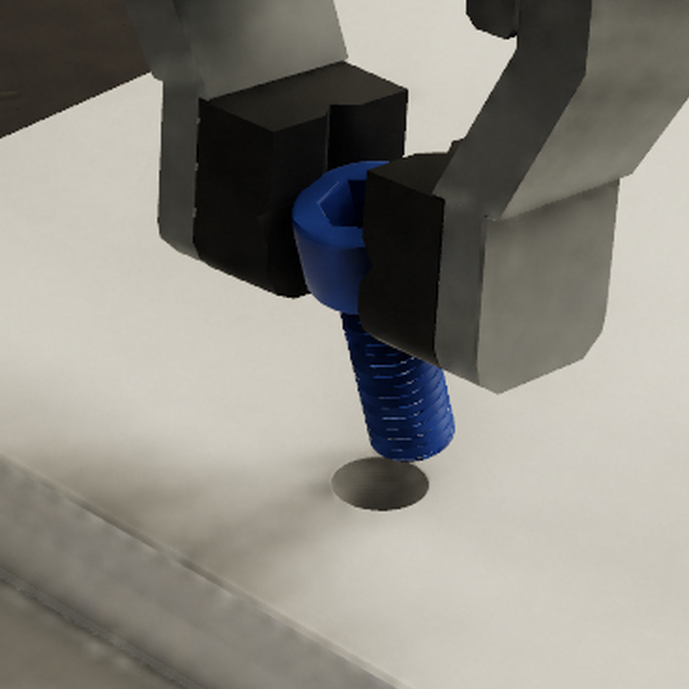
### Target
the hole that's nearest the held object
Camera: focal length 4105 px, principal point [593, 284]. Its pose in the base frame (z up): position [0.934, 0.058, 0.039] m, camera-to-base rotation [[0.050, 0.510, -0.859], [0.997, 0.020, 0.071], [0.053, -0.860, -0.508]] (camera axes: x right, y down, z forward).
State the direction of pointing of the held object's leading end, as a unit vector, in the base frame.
[-0.14, 0.20, -0.97]

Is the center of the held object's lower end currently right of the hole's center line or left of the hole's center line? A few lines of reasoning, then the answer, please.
Leading end at [413, 436], hole at [380, 482]
Gap along the axis ≈ 3.7 mm
Pushed straight in, it lands at [412, 468]
Its miss has a component of 31.5 px right
Scale that way ≈ 10.58 px/mm
Offset = 31.5 / 10.58 = 3.0 mm
So: Right

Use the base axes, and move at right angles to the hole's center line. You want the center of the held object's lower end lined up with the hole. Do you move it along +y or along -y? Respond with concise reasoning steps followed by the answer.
Move right ≈ -3.0 mm, along [0.03, 1.00, 0.00]
Move farther from the camera ≈ -2.6 mm, along [-1.00, 0.03, 0.00]
y: -3.0 × 1.0 + -2.6 × 0.03 = -3.1 mm
So: -y

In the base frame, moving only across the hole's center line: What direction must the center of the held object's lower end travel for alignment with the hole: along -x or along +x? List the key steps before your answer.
Move right ≈ -3.0 mm, along [0.03, 1.00, 0.00]
Move farther from the camera ≈ -2.6 mm, along [-1.00, 0.03, 0.00]
x: -3.0 × 0.03 + -2.6 × -1.0 = 2.5 mm
So: +x

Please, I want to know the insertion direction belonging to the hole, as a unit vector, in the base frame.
[0.00, 0.00, -1.00]

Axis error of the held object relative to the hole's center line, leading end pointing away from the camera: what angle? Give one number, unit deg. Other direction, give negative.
+9

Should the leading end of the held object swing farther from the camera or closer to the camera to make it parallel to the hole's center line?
Closer

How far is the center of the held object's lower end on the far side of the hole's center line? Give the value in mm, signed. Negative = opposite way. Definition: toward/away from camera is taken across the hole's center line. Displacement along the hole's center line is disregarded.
+2.6

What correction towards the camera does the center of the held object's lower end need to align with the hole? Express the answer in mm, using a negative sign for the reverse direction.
+2.6

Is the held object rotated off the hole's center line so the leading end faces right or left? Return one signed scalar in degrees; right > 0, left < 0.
+11

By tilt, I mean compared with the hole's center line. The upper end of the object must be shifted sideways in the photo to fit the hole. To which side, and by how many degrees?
Right, 11°

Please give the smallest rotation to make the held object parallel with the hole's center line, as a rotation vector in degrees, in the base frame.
[-12, -8, 0]
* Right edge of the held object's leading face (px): [456, 431]
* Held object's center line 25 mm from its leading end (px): [366, 231]
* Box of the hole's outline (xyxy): [332, 457, 427, 509]
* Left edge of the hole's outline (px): [331, 481]
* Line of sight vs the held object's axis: 49°
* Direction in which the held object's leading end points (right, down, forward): [0.14, 0.76, 0.63]
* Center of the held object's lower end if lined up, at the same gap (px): [381, 450]
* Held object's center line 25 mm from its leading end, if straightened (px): [421, 206]
